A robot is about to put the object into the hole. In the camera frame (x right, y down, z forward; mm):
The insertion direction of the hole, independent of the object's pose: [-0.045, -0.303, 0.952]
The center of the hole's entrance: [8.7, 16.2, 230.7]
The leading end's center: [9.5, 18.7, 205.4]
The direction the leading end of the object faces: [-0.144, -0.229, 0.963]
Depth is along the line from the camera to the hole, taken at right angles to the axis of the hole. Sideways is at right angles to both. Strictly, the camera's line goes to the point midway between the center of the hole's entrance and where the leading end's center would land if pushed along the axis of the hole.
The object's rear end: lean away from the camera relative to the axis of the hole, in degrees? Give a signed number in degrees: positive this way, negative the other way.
-3

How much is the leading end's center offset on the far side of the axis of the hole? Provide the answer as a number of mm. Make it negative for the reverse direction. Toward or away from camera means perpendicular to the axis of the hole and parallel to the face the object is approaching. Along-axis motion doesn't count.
-5

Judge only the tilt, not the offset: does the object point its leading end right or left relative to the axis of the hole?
Left
